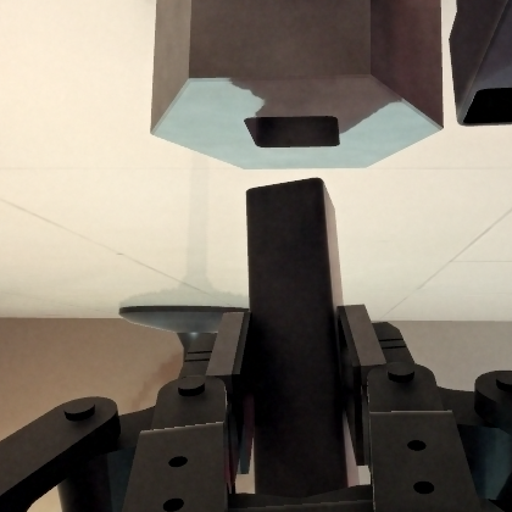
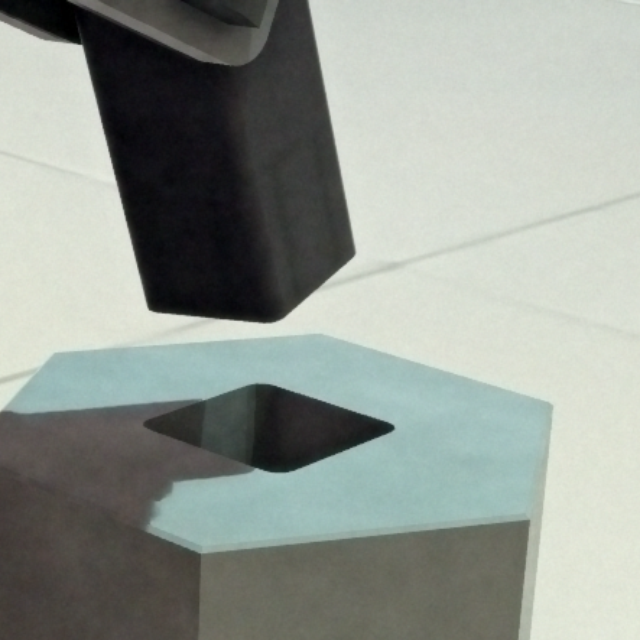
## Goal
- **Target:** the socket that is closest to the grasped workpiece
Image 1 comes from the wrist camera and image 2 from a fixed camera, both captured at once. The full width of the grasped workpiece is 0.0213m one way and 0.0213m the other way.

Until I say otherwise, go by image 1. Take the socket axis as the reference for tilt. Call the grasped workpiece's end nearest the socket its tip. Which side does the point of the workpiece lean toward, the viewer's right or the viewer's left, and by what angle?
The viewer's left, 4°
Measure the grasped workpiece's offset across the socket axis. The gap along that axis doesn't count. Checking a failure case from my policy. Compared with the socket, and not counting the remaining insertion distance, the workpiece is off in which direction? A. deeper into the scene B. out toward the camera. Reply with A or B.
B
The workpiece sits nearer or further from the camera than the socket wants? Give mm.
Nearer, 4.6 mm.
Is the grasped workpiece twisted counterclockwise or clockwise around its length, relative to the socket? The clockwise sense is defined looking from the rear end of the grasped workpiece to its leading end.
counterclockwise
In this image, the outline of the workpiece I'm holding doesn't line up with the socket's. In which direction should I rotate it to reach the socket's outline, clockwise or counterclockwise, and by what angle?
Clockwise, 8°.
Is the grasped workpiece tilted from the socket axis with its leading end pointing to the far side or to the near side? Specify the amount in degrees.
far side, 15°
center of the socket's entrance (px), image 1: (294, 132)
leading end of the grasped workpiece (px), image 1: (291, 200)
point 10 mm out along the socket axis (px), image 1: (293, 166)
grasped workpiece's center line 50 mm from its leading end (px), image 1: (302, 378)
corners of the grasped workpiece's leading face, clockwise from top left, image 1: (243, 188), (321, 175), (336, 211), (265, 222)
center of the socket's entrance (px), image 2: (269, 425)
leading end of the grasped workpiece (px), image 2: (252, 281)
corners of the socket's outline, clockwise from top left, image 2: (134, 424), (260, 380), (403, 427), (279, 476)
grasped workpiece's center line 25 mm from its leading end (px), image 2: (212, 100)
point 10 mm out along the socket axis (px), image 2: (272, 355)
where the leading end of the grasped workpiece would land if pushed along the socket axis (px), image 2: (246, 434)
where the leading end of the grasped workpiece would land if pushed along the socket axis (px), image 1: (292, 127)
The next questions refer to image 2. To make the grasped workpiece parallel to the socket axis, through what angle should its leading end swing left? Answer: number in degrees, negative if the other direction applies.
+13
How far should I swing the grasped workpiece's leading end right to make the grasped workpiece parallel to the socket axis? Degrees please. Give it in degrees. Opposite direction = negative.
-13
